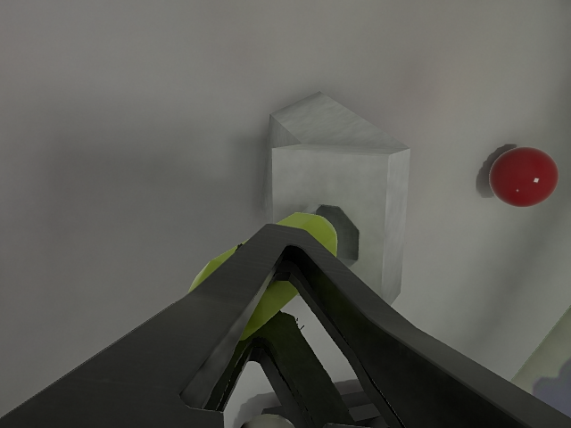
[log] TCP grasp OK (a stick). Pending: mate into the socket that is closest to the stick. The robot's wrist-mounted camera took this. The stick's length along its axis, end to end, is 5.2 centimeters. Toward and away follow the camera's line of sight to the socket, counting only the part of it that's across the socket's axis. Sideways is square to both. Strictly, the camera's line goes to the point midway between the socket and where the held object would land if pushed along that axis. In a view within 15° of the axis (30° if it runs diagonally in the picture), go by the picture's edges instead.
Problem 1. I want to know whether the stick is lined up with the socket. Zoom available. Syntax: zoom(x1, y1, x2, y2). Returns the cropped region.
zoom(250, 140, 390, 280)
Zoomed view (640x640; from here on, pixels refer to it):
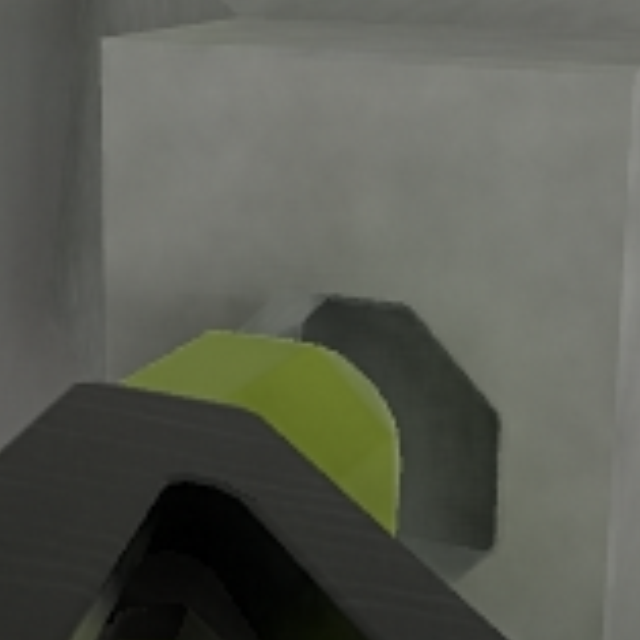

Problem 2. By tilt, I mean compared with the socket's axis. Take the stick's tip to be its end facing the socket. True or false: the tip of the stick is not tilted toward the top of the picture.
False

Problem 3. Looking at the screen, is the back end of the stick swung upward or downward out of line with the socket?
downward

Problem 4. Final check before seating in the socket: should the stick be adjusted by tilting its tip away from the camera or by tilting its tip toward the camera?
It should be adjusted by tilting its tip 3° away from the camera.

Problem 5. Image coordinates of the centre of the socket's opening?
[341, 457]

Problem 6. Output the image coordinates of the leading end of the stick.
[314, 435]

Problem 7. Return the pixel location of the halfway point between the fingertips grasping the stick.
[97, 621]

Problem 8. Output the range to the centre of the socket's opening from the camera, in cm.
13.0 cm

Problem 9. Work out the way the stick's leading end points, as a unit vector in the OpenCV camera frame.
[0.52, -0.29, 0.80]

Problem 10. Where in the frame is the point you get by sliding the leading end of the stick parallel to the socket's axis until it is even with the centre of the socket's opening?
[321, 430]
